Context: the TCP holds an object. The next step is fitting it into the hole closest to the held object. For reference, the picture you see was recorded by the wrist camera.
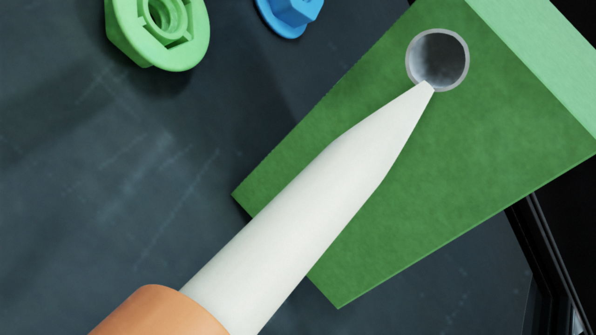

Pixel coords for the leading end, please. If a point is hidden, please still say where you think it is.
[412, 101]
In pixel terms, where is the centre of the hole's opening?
[436, 61]
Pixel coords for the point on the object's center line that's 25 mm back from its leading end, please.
[362, 155]
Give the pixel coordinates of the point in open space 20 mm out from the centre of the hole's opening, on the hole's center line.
[408, 89]
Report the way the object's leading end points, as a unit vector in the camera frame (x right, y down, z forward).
[0.53, -0.50, 0.68]
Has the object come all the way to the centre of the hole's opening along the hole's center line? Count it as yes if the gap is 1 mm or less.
No
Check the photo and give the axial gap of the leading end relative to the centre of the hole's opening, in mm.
13.3 mm
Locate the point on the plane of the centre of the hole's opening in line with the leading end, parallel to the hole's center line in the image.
[430, 82]
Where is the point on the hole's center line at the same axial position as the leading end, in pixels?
[418, 79]
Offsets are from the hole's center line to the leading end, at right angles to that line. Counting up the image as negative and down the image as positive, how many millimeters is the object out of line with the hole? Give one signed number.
+5.5 mm
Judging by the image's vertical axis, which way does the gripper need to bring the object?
Up
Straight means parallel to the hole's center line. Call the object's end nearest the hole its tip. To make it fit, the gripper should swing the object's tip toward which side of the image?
Left
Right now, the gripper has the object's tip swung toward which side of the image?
Right
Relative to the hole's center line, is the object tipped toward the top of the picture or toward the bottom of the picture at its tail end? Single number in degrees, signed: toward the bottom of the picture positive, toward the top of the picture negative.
+5.2
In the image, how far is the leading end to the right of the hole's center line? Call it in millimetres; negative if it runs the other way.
-0.8
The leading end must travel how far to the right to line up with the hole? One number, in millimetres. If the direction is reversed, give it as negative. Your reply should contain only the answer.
+0.8
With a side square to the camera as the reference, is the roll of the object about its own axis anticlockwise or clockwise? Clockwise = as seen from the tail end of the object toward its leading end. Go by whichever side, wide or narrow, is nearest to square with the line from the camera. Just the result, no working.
Clockwise
